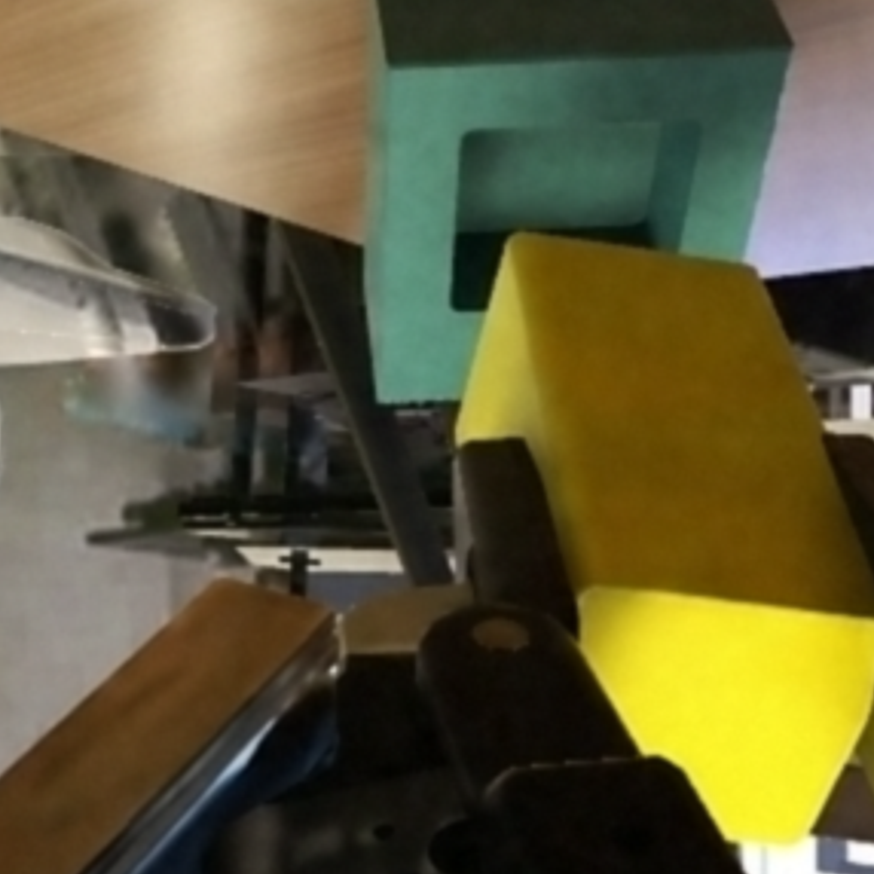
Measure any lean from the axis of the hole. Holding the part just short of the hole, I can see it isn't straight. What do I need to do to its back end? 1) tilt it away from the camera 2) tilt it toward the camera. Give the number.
1
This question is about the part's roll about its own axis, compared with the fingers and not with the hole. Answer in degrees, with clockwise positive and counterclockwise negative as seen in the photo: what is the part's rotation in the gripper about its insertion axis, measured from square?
+10°
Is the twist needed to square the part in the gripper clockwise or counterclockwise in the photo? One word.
counterclockwise
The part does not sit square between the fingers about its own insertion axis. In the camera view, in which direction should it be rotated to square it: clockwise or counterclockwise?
Counterclockwise
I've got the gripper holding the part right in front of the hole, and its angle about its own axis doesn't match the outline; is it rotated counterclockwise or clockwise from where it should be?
It's rotated 11° clockwise from where it should be.
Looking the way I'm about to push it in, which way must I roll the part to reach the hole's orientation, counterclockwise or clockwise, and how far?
Counterclockwise, 11°.
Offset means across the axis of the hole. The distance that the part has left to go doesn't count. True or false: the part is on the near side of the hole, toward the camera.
True
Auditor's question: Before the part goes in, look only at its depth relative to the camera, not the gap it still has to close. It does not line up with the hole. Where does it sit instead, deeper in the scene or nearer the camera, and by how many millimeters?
Nearer the camera, 4.9 mm
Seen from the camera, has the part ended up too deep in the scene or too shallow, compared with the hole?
Too shallow
